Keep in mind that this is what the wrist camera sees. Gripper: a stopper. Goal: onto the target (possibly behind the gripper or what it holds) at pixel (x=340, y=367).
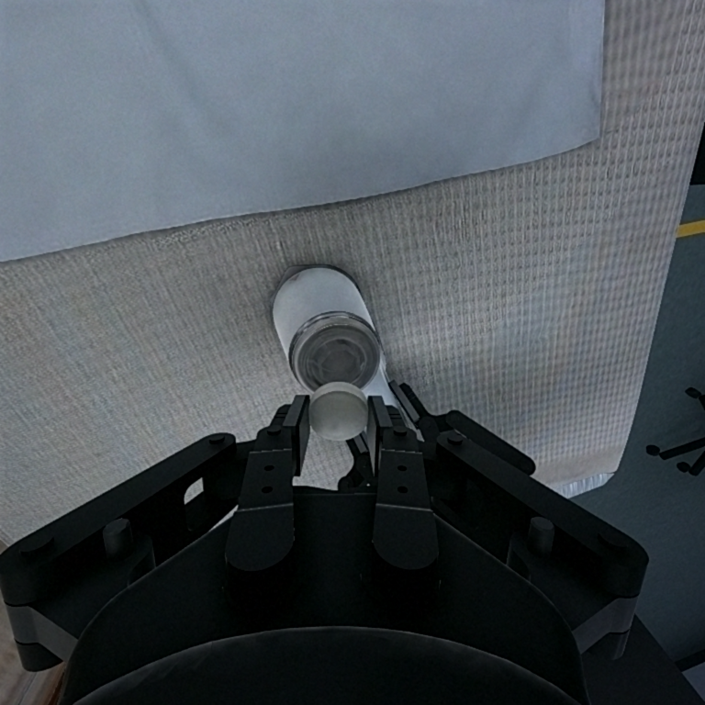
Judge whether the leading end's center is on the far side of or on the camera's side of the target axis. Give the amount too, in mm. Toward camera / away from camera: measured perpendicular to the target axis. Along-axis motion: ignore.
far side, 9.5 mm
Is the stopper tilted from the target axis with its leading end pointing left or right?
right
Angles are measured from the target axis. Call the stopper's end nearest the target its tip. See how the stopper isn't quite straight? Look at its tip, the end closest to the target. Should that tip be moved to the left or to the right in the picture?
Left
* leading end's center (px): (338, 407)
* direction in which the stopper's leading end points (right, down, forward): [-0.03, -0.42, 0.91]
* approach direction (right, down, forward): [-0.20, -0.41, 0.89]
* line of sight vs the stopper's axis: 35 deg
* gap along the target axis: 22.5 mm
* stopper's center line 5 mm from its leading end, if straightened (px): (340, 412)
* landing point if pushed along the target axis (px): (332, 385)
